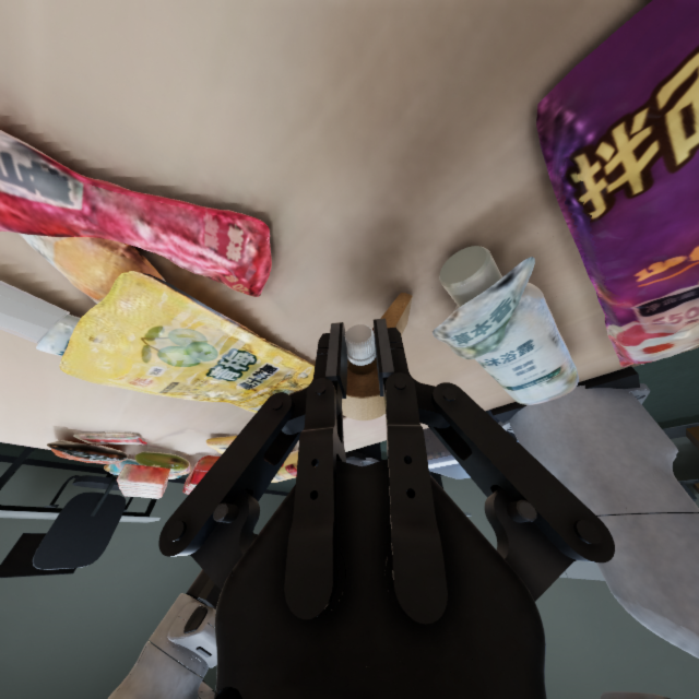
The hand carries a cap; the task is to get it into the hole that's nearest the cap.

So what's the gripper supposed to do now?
Tilt the cap's back end 4° right, pivoting on its leading end. Move the cap 0.006 m away from the camera. Then slide it straight in.
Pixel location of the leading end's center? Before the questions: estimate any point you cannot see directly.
x=362, y=354
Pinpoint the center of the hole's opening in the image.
x=362, y=361
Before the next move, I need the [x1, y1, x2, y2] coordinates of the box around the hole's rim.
[345, 348, 378, 374]
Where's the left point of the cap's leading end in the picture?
x=346, y=355
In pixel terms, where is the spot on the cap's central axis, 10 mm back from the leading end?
x=360, y=343
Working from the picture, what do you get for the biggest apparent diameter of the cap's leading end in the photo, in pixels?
30
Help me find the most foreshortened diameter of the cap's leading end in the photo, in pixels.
23
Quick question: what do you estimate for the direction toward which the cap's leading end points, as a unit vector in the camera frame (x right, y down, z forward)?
[0.12, 0.66, 0.74]
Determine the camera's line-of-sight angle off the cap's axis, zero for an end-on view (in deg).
40
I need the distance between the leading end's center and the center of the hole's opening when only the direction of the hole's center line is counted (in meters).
0.015
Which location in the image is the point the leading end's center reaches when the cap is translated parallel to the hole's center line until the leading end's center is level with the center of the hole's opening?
x=362, y=368
